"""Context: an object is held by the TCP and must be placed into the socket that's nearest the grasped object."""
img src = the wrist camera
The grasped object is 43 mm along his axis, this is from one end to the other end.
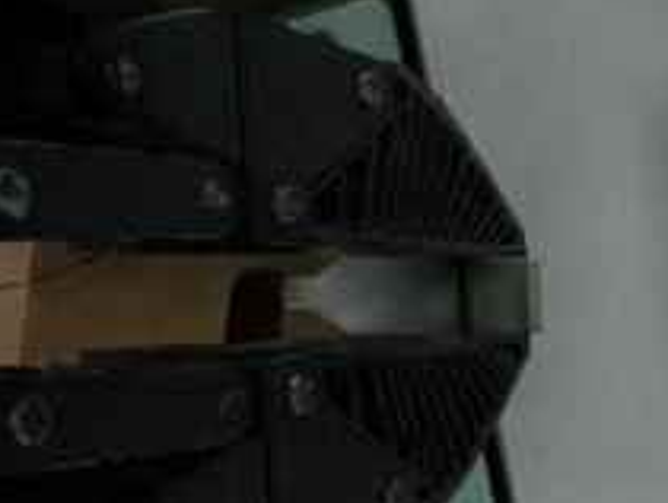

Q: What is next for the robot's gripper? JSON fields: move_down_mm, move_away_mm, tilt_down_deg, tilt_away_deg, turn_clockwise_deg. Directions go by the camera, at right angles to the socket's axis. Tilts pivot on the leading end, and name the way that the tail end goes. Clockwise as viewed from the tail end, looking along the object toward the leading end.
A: {"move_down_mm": 7.4, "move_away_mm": -2.8, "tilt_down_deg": 13, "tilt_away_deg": 0, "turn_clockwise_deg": 0}
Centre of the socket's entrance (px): [253, 329]
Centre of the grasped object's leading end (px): [291, 293]
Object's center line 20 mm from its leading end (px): [402, 295]
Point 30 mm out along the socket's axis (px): [415, 374]
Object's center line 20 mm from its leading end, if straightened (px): [397, 322]
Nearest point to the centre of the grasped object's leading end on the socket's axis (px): [266, 333]
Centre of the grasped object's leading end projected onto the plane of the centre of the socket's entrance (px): [278, 290]
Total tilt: 13 deg
